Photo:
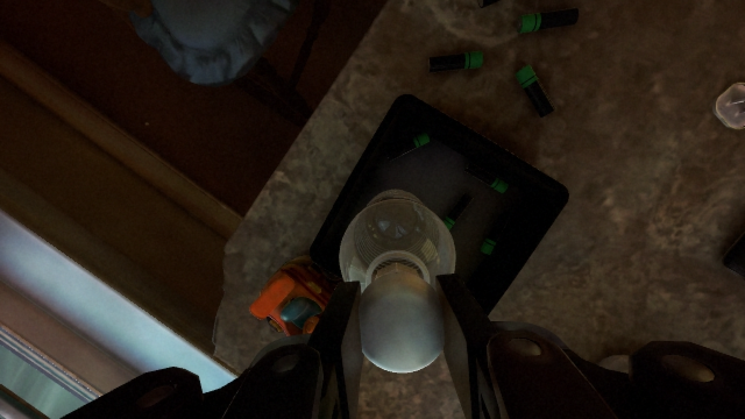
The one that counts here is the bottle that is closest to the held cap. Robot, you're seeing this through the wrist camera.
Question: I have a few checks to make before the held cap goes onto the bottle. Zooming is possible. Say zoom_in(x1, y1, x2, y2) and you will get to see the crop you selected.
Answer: zoom_in(340, 230, 510, 400)
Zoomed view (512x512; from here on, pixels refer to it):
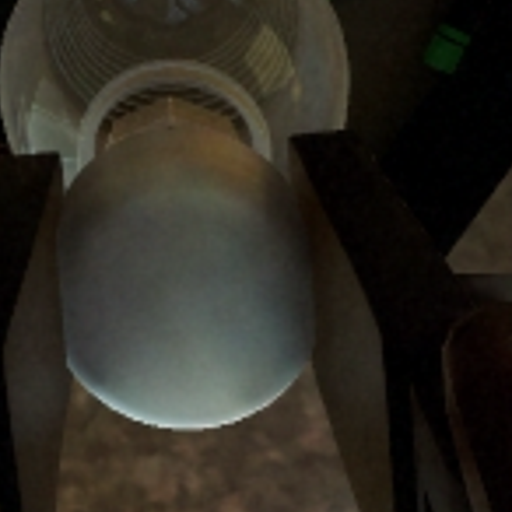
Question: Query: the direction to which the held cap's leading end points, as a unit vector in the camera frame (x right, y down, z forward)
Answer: [0.05, -0.11, 0.99]
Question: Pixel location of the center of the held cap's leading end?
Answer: (179, 250)
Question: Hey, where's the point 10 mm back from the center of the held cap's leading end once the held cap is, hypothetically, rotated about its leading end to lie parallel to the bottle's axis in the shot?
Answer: (181, 302)
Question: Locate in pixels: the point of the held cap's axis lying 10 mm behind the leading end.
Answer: (183, 300)
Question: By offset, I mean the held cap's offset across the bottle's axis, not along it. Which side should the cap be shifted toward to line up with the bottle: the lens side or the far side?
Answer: the far side
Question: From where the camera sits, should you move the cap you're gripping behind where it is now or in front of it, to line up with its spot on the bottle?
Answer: Behind
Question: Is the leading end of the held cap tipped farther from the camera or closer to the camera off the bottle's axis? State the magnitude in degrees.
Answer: 1° farther
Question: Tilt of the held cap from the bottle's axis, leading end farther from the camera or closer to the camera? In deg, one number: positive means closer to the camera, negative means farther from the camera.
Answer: -1
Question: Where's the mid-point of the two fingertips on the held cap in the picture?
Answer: (178, 232)
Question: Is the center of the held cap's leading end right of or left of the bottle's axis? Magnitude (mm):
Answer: 0 mm
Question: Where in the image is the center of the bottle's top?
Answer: (174, 196)
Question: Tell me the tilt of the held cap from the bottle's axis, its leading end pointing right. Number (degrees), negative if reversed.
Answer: -1
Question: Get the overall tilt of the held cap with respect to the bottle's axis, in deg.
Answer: 1
